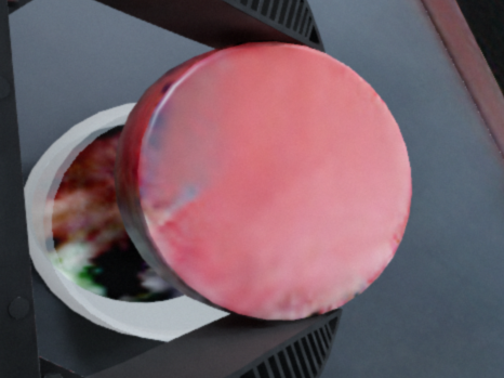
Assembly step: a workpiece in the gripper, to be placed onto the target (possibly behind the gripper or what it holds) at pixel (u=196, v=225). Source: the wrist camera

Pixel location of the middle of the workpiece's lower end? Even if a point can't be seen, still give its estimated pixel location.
[270, 184]
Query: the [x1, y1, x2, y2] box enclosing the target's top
[44, 105, 314, 341]
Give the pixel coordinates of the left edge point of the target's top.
[41, 231]
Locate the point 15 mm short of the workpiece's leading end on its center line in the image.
[297, 184]
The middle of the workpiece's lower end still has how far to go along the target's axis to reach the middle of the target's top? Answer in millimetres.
Unclear from nearly end-on: about 1 to 21 mm. A look from the side would help.
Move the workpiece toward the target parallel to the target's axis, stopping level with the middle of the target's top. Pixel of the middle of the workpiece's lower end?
[260, 183]
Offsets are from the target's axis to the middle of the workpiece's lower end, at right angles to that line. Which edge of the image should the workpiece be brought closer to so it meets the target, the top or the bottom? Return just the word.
bottom
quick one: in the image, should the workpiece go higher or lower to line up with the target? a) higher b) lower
b
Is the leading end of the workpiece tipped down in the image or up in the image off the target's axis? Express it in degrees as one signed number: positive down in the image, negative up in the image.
0.0
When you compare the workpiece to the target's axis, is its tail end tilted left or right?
right
